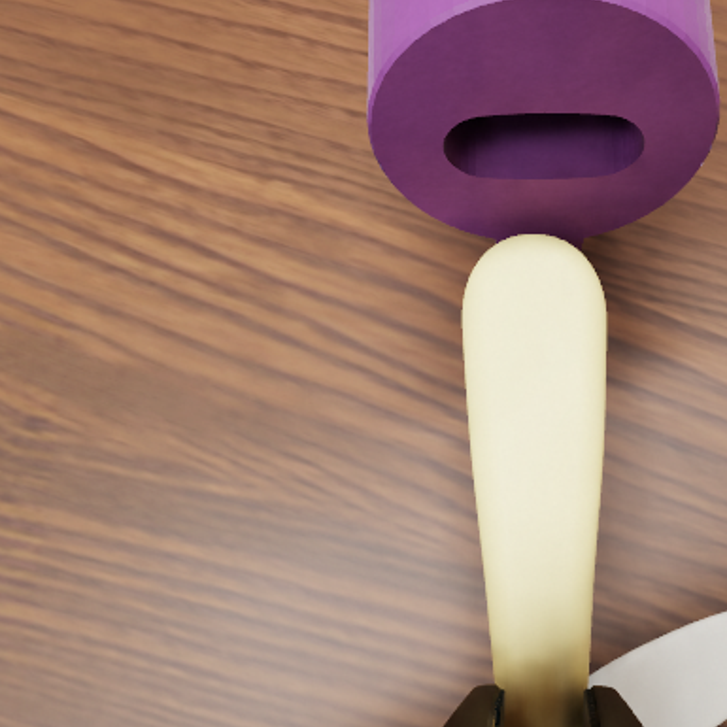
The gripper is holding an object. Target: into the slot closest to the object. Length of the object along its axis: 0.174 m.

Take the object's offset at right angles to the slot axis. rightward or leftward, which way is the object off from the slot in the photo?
leftward
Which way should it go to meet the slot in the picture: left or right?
Right
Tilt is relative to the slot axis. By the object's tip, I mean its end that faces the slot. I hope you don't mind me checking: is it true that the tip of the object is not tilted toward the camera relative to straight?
No
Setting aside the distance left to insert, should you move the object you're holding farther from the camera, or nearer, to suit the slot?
Nearer
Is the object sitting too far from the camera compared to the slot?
Yes
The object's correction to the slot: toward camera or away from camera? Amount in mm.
Toward camera, 17.3 mm.
